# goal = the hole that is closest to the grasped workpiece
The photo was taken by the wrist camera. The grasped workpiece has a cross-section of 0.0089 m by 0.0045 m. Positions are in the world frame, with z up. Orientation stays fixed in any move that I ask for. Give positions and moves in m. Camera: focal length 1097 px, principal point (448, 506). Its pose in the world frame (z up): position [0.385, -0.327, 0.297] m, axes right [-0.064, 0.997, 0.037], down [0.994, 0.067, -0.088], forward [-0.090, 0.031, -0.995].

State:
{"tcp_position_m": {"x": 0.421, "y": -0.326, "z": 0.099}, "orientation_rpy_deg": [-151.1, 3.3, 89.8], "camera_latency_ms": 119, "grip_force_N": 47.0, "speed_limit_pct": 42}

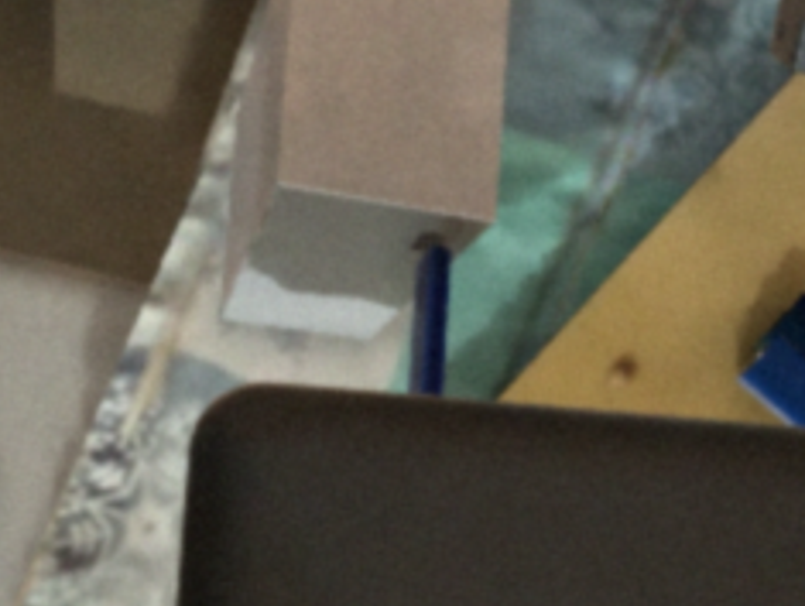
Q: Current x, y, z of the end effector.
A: {"x": 0.421, "y": -0.326, "z": 0.099}
